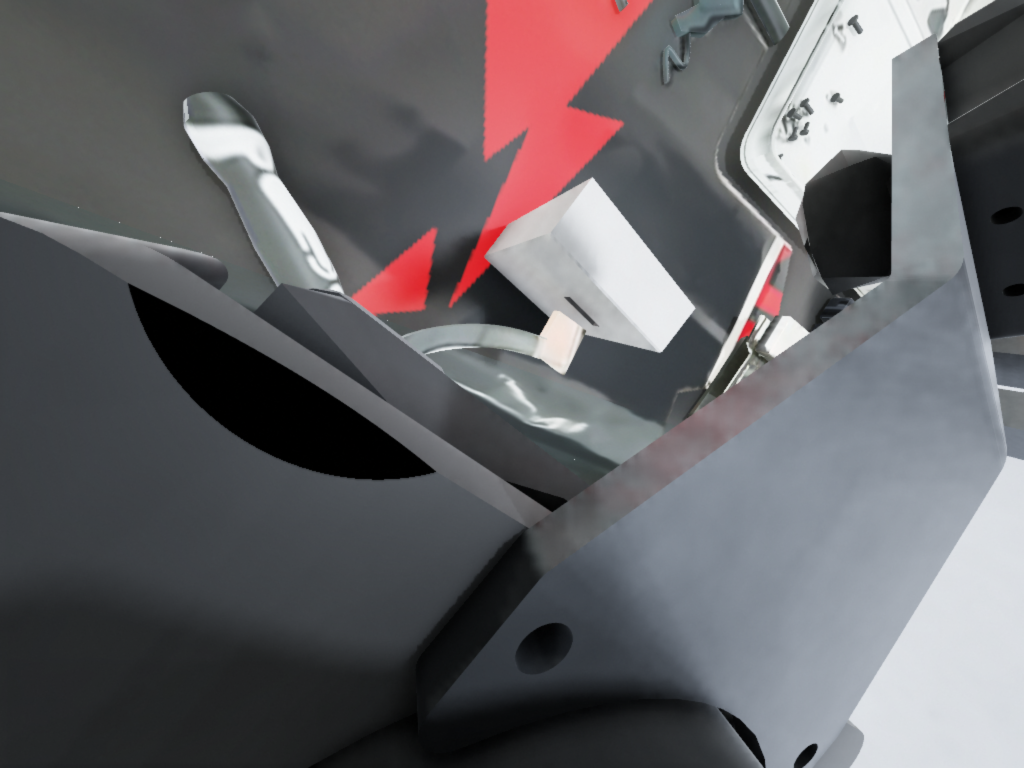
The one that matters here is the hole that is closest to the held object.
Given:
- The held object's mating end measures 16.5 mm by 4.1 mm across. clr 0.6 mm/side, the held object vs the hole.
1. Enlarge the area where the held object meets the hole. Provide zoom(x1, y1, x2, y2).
zoom(470, 270, 650, 450)
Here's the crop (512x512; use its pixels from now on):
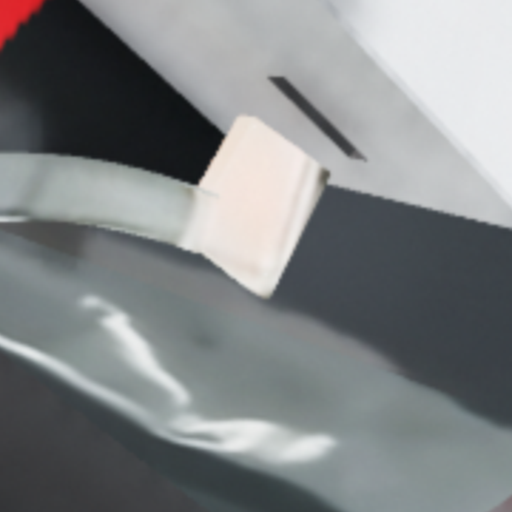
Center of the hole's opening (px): (318,119)
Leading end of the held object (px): (296,144)
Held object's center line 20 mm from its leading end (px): (204,263)
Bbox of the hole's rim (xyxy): [265, 75, 369, 161]
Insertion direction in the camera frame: [0.61, -0.80, -0.01]
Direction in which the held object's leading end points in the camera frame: [0.61, -0.79, -0.01]
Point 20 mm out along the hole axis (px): (228,237)
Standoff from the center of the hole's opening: 5 mm
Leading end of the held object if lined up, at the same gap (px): (295,148)
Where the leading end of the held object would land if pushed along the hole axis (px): (319,114)

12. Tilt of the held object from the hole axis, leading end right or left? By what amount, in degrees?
0°

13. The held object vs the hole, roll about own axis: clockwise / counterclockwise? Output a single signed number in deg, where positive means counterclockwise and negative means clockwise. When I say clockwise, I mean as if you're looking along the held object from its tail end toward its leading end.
0

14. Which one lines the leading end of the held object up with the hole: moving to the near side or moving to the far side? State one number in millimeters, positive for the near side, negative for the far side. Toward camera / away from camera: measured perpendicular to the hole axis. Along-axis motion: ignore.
-2
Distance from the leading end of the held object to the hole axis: 2 mm
